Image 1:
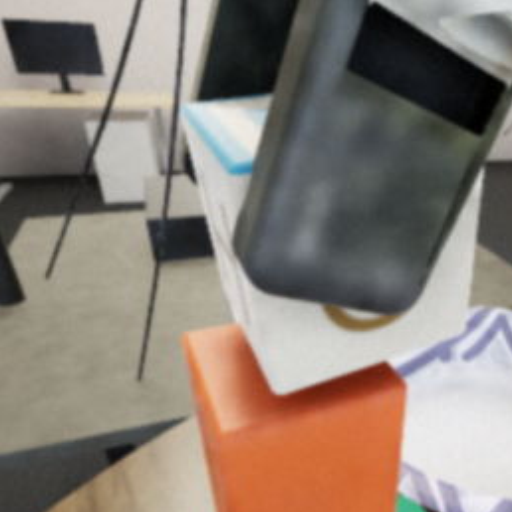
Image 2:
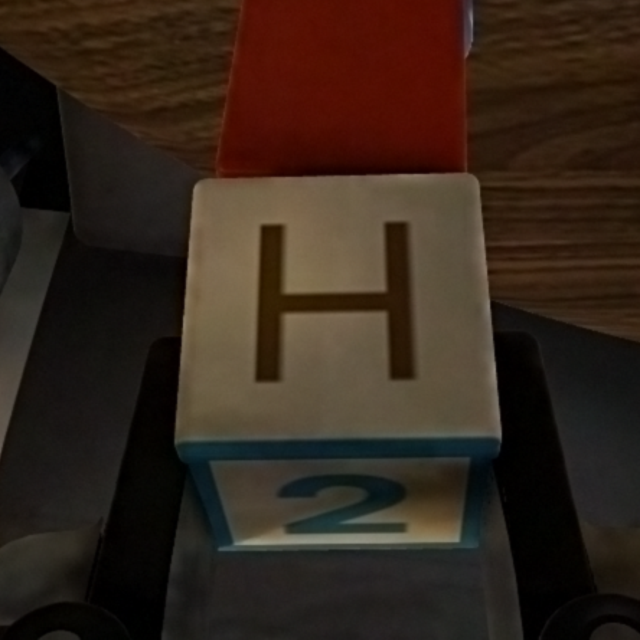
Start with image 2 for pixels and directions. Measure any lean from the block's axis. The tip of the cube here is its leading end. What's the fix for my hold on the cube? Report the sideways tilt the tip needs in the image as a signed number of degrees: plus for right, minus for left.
4°
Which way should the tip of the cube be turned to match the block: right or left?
Right
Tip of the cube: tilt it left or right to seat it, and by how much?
Right by 4°
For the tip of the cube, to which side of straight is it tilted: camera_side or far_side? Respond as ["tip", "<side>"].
["tip", "camera_side"]
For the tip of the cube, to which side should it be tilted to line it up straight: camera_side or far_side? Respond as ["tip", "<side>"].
["tip", "far_side"]
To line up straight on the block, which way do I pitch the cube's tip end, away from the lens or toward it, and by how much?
Away from the lens, 5°
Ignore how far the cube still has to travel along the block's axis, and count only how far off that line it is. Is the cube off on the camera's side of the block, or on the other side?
the camera's side
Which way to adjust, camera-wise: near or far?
Far.
